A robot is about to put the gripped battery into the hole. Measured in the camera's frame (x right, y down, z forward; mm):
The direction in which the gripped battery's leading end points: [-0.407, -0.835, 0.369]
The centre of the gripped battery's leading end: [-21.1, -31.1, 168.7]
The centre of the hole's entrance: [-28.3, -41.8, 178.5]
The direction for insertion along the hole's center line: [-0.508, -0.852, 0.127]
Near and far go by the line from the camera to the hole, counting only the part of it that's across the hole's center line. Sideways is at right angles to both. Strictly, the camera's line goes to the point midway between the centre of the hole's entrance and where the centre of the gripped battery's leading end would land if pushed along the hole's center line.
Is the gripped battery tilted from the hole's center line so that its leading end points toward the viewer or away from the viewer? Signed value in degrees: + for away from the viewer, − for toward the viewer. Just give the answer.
14
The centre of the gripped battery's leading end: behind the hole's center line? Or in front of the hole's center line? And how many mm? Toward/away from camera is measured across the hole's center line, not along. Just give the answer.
In front, 8.1 mm
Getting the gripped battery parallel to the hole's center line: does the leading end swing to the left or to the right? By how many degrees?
Left, 5 degrees
